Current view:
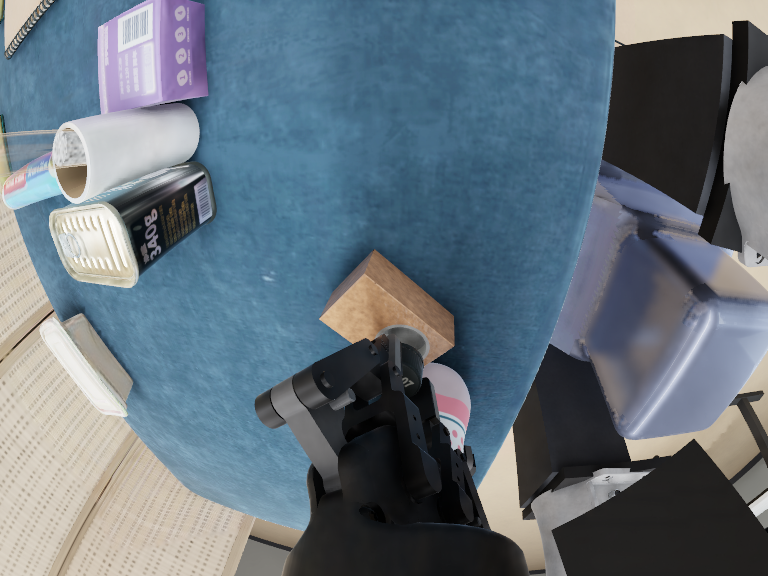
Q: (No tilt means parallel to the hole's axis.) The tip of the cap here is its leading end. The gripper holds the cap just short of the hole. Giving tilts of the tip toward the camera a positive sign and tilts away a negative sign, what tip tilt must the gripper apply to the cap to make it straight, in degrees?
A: +9°
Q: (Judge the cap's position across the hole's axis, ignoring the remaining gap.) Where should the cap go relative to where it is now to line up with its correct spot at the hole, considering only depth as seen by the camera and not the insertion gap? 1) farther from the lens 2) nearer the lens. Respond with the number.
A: 1
